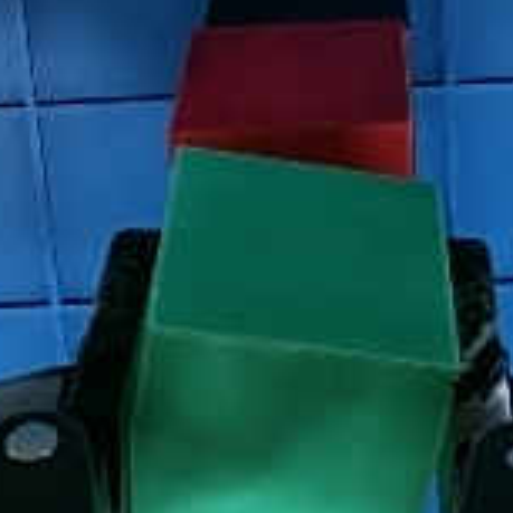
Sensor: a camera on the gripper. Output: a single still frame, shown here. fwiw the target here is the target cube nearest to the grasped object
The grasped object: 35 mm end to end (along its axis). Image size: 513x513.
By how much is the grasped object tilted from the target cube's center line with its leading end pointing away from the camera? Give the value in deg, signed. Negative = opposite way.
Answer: -4
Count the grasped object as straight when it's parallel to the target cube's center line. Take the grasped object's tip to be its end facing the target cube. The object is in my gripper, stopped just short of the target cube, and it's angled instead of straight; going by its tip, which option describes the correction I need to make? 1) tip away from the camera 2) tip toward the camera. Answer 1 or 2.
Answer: 1
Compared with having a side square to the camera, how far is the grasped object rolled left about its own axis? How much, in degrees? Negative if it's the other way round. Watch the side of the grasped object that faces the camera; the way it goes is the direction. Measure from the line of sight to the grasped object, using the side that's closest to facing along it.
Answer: -7
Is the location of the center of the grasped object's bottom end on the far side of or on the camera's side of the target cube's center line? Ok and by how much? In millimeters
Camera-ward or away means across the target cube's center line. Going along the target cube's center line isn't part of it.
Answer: camera's side, 4.3 mm
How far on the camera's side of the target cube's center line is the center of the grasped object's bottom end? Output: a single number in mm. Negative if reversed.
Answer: 4.3
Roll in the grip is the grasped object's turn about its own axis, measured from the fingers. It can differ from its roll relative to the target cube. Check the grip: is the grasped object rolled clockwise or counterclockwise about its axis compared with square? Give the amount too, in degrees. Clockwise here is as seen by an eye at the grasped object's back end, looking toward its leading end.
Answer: clockwise, 10 degrees
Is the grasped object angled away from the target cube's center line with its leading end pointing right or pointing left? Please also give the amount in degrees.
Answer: left, 1 degree
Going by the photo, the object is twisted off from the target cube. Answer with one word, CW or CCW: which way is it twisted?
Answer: CW
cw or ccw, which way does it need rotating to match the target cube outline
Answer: ccw
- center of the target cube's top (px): [296, 235]
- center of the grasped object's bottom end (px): [287, 271]
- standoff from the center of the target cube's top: 15.3 mm
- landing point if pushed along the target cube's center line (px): [292, 209]
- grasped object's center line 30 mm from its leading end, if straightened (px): [277, 424]
